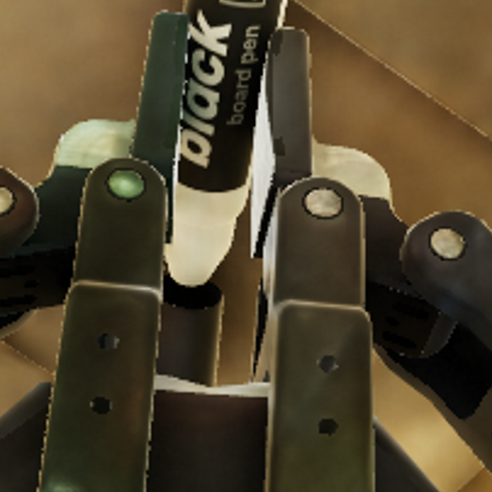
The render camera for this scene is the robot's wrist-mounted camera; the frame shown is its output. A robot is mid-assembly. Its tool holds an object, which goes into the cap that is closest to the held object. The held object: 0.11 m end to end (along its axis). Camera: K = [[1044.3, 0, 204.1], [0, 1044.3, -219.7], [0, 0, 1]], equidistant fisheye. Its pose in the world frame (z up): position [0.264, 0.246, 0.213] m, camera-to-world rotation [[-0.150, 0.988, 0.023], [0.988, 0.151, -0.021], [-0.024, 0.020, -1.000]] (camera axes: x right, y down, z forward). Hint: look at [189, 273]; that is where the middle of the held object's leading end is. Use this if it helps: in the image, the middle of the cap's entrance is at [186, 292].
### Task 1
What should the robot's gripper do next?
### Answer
Tilt the object's rear end 14 deg away from the viewer, pivoting on its leading end. Move the object 2.0 mm toward the viewer. Then guide it straight in.
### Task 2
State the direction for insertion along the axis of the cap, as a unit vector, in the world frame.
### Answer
[1.00, 0.00, 0.01]
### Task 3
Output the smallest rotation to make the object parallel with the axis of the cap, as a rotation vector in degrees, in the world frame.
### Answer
[0, -14, -1]
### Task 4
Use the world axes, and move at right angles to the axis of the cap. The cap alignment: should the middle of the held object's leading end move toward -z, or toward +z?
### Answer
+z
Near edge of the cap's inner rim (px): [183, 309]
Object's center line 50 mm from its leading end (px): [223, 72]
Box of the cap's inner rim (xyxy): [151, 275, 221, 309]
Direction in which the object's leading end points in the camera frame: [-0.13, 0.96, 0.25]
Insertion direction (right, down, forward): [-0.15, 0.99, 0.02]
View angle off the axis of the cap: 61 deg
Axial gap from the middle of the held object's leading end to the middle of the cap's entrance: 3.6 mm
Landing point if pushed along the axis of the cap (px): [187, 287]
